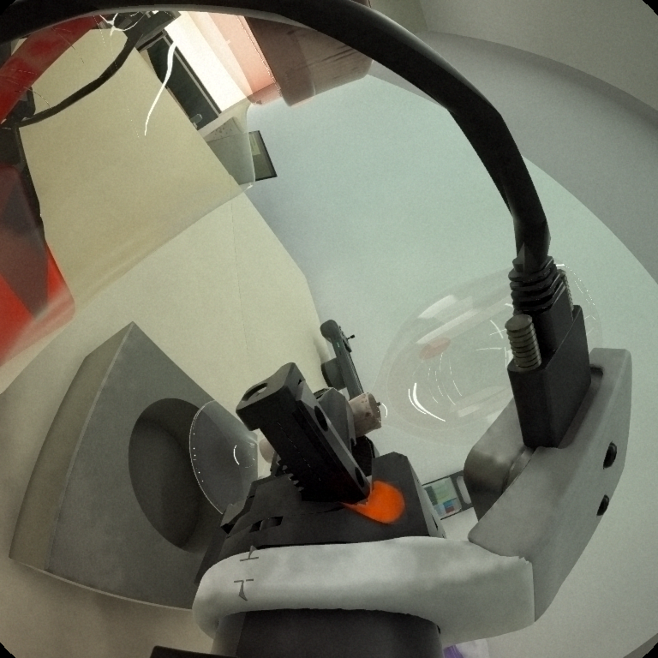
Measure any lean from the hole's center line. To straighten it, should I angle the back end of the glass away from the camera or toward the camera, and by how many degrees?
Away from the camera, 2 degrees

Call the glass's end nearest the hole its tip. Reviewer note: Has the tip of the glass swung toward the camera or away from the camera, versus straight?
The tip has swung 2° away from the camera.

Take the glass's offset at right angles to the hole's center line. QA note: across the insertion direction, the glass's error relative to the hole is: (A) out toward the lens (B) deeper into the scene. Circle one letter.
B

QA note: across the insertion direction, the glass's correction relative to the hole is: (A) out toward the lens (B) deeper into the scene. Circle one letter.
A

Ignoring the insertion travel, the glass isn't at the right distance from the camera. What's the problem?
It's too far from the camera.
